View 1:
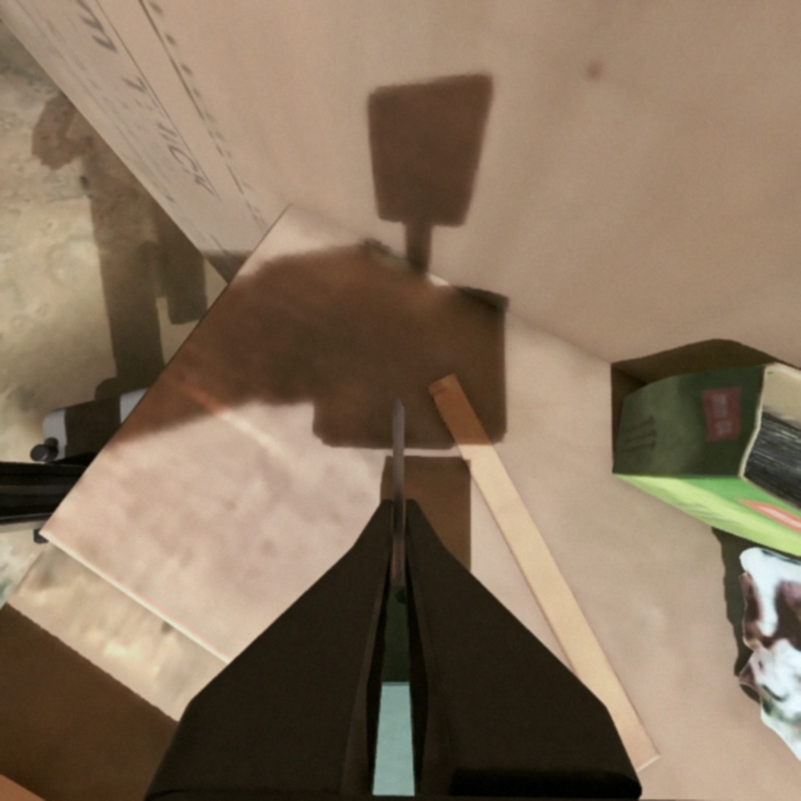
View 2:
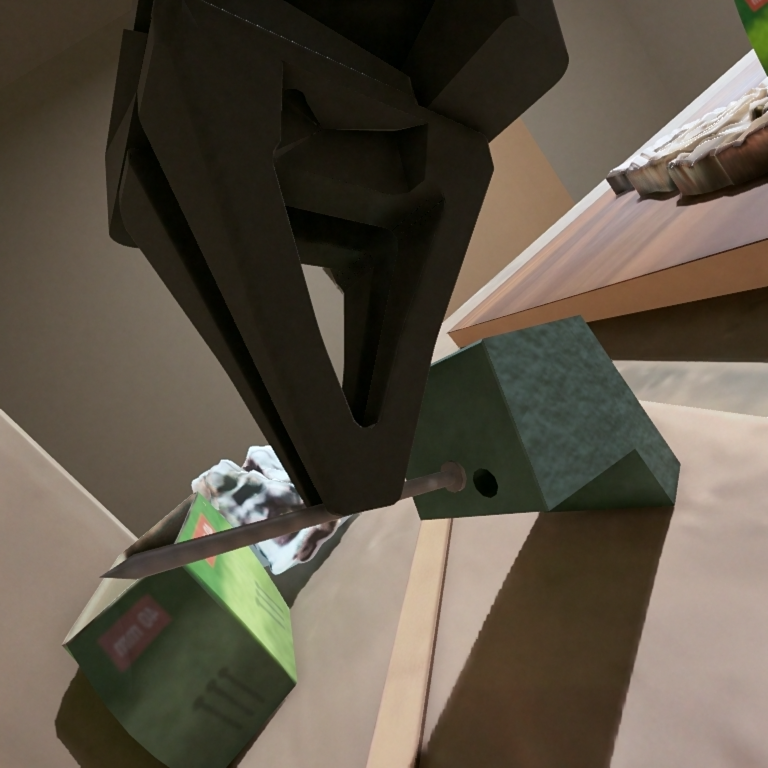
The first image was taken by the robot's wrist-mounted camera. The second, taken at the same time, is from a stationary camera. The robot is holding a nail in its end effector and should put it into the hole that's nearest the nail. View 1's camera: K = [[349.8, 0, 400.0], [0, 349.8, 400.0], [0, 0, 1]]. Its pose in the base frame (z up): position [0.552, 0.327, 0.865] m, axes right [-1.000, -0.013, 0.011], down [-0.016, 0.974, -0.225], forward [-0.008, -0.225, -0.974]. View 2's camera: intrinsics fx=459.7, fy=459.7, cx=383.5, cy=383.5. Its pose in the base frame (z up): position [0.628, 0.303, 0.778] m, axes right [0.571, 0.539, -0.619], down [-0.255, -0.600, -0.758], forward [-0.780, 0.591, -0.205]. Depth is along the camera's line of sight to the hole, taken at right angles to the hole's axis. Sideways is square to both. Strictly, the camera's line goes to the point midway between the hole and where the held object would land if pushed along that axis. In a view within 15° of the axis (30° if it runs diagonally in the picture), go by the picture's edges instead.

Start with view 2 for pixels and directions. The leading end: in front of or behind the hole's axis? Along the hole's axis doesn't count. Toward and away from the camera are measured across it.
in front
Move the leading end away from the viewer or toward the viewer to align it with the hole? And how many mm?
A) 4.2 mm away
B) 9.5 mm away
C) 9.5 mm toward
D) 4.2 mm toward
A
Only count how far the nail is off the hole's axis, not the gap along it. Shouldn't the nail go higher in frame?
No
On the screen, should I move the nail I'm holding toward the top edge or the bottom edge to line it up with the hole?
bottom
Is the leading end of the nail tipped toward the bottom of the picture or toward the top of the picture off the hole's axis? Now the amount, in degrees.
down, 8 deg
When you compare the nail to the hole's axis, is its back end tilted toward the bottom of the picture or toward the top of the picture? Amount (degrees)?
up, 8 deg
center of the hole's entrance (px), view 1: [405, 596]
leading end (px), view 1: [398, 580]
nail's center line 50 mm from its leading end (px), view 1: [398, 455]
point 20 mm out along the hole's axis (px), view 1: [406, 549]
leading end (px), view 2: [454, 475]
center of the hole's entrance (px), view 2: [485, 483]
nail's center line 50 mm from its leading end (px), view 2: [238, 537]
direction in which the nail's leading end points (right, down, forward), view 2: [0.78, -0.07, 0.62]
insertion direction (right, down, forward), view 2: [0.75, -0.21, 0.62]
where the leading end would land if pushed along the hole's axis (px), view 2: [486, 459]
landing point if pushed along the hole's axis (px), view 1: [397, 608]
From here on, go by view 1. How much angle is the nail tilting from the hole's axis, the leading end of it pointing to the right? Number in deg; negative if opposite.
1
